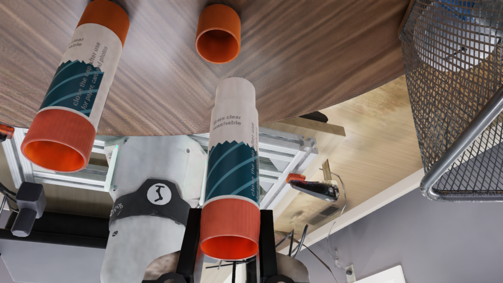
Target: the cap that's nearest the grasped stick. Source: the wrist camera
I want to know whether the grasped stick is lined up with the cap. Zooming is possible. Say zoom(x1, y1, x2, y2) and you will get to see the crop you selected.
zoom(100, 0, 340, 240)
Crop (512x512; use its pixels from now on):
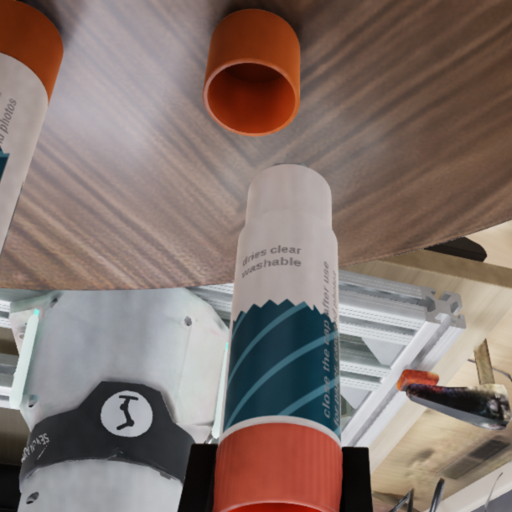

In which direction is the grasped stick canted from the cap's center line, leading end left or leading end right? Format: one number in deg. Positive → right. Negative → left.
1

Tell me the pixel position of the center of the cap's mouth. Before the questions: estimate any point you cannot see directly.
(251, 99)

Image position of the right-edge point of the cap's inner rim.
(295, 102)

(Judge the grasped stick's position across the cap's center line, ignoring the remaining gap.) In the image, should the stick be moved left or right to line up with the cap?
Left

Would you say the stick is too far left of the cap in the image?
No

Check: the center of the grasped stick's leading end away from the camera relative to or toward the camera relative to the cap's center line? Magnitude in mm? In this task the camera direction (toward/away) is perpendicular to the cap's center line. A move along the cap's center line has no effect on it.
away, 20 mm

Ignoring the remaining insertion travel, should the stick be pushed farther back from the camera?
No.

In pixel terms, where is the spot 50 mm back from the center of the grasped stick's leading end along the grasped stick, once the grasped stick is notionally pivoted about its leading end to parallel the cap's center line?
(286, 333)

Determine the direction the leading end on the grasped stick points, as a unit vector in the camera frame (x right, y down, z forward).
[0.00, -0.77, 0.64]

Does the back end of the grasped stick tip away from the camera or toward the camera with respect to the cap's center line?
toward

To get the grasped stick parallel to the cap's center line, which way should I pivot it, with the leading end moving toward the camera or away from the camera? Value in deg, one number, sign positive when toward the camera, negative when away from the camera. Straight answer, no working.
4

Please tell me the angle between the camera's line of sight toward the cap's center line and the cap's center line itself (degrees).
39°

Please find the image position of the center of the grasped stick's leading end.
(290, 187)
